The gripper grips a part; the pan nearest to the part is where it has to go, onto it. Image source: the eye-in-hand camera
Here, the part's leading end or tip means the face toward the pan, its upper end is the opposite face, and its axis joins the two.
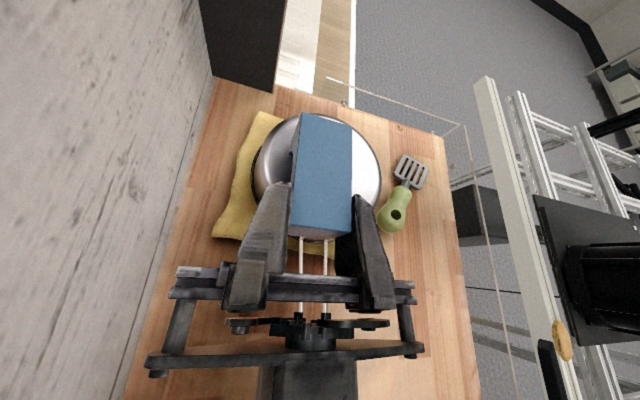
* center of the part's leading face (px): (308, 188)
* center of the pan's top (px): (328, 166)
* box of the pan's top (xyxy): [263, 112, 381, 228]
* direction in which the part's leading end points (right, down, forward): [-0.33, 0.29, 0.90]
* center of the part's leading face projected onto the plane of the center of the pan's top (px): (308, 189)
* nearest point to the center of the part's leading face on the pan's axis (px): (328, 165)
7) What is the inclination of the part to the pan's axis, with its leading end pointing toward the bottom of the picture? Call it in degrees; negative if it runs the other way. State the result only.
0.8
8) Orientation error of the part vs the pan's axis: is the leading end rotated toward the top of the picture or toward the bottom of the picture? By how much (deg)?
down, 0.8°
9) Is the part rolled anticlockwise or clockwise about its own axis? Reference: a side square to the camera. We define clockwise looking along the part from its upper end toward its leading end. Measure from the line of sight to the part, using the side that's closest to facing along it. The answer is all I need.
anticlockwise
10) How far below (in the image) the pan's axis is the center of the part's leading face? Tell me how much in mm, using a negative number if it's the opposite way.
18.6
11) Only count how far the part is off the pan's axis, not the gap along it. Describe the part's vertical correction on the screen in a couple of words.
Move it up
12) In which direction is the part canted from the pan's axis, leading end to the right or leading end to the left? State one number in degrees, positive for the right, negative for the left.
-0.5
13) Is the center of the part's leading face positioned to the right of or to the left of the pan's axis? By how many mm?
left, 13.8 mm
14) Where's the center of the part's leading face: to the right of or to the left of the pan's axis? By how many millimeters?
left, 13.8 mm
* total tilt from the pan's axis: 0.9°
